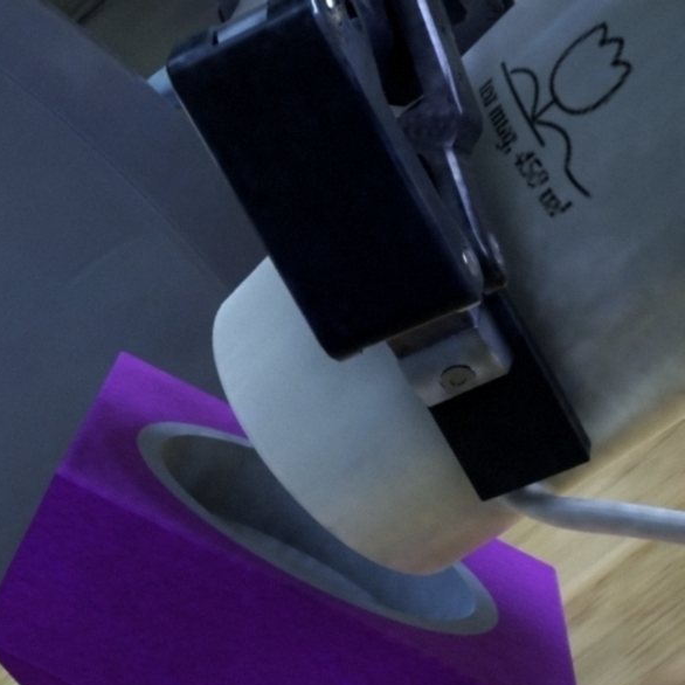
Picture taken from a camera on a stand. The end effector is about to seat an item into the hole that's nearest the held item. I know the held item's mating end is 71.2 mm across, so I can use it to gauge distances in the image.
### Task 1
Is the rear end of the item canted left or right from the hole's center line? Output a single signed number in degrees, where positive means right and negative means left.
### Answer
+21
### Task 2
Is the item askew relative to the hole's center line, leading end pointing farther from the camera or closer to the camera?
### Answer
Farther
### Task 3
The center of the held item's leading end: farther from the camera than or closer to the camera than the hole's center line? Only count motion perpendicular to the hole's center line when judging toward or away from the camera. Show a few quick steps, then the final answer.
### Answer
Leading end at (334, 435), hole at (318, 524)
Gap along the axis ≈ 23.1 mm
Pushed straight in, it lands at (281, 534)
Its miss has a component of 26.1 px closer to the camera
Scale that way ≈ 1.31 px/mm
Offset = 26.1 / 1.31 = 19.9 mm
=> Closer
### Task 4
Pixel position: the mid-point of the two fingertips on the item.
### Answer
(574, 410)
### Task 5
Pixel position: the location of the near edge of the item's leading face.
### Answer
(285, 495)
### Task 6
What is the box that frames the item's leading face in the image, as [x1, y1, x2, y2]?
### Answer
[208, 297, 454, 578]
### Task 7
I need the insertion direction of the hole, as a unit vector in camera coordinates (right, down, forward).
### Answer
[-0.43, 0.86, 0.28]
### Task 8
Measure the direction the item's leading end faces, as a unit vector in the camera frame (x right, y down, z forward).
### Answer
[-0.66, 0.58, 0.48]
